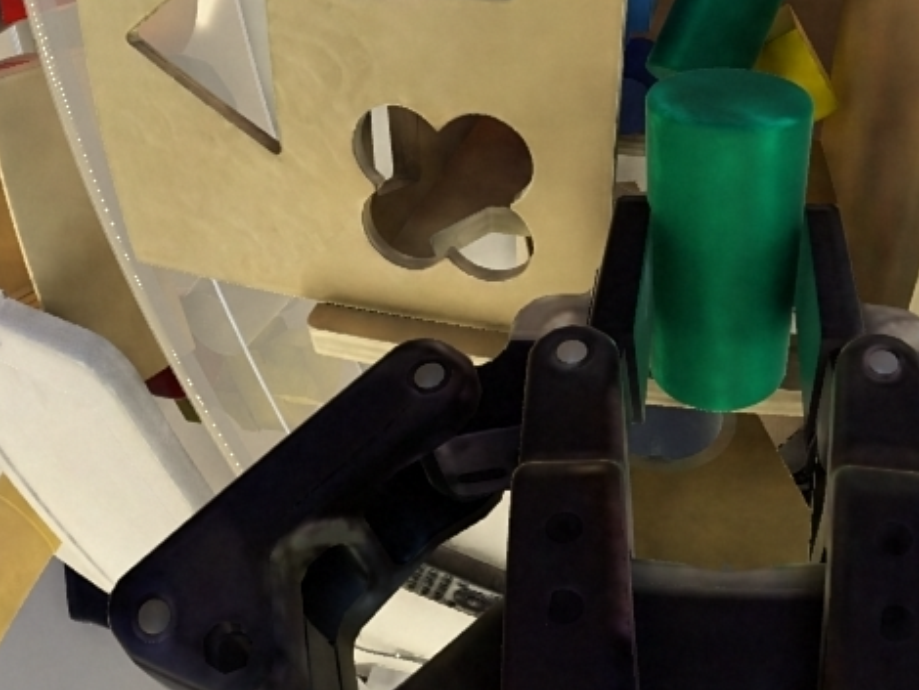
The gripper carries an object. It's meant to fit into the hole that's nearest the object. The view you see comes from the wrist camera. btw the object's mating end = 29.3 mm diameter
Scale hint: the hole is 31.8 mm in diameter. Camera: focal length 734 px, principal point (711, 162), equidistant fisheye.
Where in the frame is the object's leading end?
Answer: (717, 365)
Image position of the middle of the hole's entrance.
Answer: (661, 412)
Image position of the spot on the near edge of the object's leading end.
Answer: (713, 414)
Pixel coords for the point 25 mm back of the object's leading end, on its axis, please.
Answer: (721, 267)
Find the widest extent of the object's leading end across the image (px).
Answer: 136
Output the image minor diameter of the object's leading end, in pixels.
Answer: 92
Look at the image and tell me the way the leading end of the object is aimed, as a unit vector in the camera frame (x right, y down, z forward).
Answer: [-0.03, 0.90, 0.44]
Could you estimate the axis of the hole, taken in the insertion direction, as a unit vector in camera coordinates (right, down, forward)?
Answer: [-0.11, 0.89, 0.45]
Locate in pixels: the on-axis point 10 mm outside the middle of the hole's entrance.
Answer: (664, 385)
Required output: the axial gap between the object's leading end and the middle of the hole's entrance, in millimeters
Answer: 33.0
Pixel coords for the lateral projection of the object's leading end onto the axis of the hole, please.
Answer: (671, 312)
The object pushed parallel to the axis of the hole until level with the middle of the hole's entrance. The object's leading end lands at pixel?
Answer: (702, 464)
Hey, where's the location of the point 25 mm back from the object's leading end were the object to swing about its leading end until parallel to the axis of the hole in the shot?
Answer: (732, 268)
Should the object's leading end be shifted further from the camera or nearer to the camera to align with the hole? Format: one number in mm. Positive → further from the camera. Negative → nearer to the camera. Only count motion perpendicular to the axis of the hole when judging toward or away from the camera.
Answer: 15.7
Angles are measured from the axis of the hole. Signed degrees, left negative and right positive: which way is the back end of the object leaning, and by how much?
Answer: -5°
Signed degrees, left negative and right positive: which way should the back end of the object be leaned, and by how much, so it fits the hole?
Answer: +5°
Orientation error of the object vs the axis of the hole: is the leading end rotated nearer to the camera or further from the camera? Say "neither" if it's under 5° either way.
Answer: neither
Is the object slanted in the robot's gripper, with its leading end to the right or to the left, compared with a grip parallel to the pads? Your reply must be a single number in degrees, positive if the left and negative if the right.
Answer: 0
